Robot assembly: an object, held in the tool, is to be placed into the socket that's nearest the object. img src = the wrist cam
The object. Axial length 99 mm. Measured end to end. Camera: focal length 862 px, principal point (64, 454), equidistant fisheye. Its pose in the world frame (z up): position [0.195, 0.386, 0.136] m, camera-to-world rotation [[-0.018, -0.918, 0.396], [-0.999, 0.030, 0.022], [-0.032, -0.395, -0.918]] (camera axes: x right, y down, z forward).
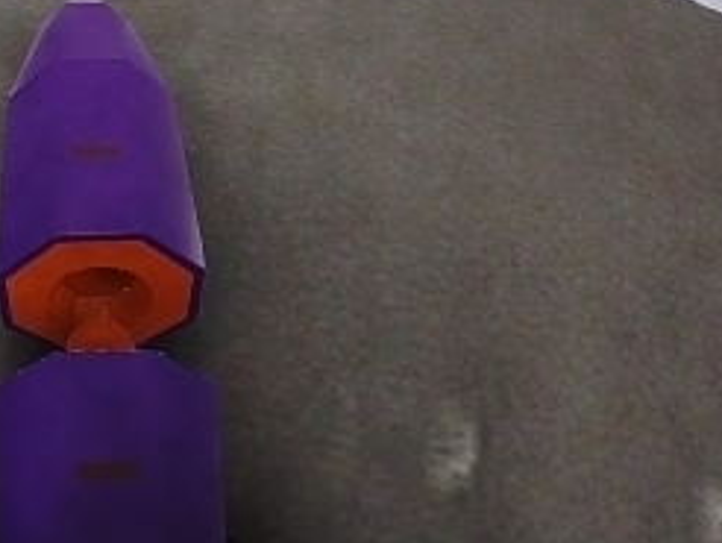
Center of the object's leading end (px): (99, 325)
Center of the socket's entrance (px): (99, 298)
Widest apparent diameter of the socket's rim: 100 px
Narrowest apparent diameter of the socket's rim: 57 px
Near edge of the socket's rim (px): (98, 267)
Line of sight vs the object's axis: 57°
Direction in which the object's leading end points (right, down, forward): [-0.02, -0.91, 0.41]
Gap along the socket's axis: 4.4 mm
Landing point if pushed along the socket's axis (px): (98, 303)
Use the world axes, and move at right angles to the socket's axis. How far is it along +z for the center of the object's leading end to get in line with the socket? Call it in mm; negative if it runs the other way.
1.6
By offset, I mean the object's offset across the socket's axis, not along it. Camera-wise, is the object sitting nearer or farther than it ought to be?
farther
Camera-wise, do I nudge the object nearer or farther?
nearer
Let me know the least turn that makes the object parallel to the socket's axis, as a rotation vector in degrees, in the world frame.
[0, 0, 0]
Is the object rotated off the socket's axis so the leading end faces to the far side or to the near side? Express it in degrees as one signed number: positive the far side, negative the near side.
0
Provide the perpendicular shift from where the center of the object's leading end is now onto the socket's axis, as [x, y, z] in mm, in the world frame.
[0.0, -0.3, 1.6]
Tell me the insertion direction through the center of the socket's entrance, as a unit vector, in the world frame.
[1.00, 0.00, -0.02]
